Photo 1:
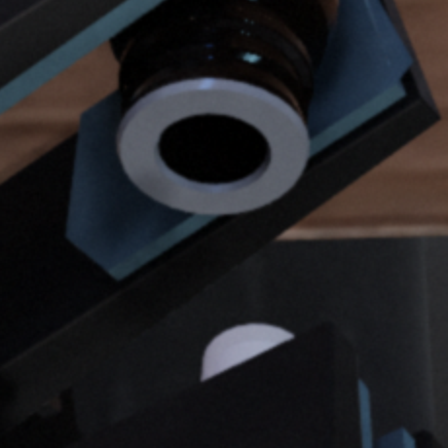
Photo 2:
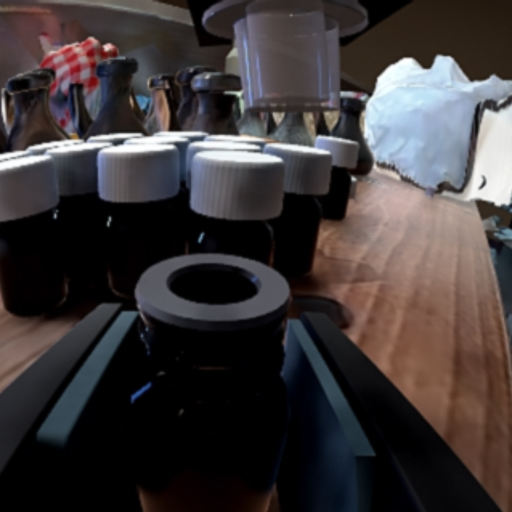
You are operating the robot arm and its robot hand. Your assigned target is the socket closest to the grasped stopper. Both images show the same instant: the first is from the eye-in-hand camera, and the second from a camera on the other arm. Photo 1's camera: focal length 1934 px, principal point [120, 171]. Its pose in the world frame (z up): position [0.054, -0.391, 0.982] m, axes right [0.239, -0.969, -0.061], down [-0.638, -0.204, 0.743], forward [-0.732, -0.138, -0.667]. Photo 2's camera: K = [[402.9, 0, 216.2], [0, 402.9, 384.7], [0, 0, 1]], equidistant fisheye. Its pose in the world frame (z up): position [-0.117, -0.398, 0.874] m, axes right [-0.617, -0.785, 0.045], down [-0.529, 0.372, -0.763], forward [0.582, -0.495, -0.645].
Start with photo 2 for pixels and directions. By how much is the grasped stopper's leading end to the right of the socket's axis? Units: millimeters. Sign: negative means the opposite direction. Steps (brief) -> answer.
Leading end at [292, 109], socket at [213, 281]
Gap along the axis ≈ 21.1 mm
Pushed straight in, it lands at [272, 283]
Its miss has a component of 59.0 px right
Scale that way ≈ 8.19 px/mm
Offset = 59.0 / 8.19 = 7.2 mm
So: +7.2
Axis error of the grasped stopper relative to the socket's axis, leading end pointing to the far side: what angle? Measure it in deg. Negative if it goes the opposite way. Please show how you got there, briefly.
Leading end at [292, 109]
10 mm back along its center line: [286, 24]
If it were straight, that would be at [299, 22]
The difference has a component of 1.8 px to the far side
At about 1.86 px/mm, that's 1.8 / 1.86 = 1.0 mm
Its tail end leans asin(1.0 / 10) = 6° that way, so its leading end points to the near side
So: -6
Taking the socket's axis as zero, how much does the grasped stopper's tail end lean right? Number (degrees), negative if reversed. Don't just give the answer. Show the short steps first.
Leading end at [292, 109]
10 mm back along its center line: [286, 24]
If it were straight, that would be at [299, 22]
The difference has a component of 13.1 px left
At about 9.83 px/mm, that's 13.1 / 9.83 = 1.3 mm
Its tail end leans asin(1.3 / 10) = 7° that way, so its leading end points right
So: -7
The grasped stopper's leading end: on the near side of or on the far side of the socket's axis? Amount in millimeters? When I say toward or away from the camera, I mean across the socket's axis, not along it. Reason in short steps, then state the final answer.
Photo 2: leading end at [292, 109], socket at [213, 281]
Photo 1: leading end at [256, 362], socket at [212, 153]
Let g be the gap along the axis, d the offset away from photo 2's camera, and s the offset to the right in photo 2
s ≈ 7.2 mm
In photo 2 it looks 19.4 mm out along the axis: 0.9 g + 0.43 d - 0.03 s = 19.4
In photo 1 it looks 4.9 mm across the axis (right is positive): 0.85 d + 0.53 s = 4.9
Solving: g = 21.2 mm, d = 1.3 mm
So: Far side, 1.3 mm
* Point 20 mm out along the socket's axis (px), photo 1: [205, 314]
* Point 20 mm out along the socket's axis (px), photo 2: [222, 114]
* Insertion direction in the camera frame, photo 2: [-0.05, 0.76, 0.65]
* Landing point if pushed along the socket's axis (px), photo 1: [259, 192]
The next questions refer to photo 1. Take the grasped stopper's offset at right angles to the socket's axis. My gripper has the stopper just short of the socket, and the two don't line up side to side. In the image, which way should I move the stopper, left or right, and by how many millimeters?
Left, 4.8 mm
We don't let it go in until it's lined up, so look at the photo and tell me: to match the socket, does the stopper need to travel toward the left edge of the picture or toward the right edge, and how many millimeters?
Toward the left edge, 4.8 mm
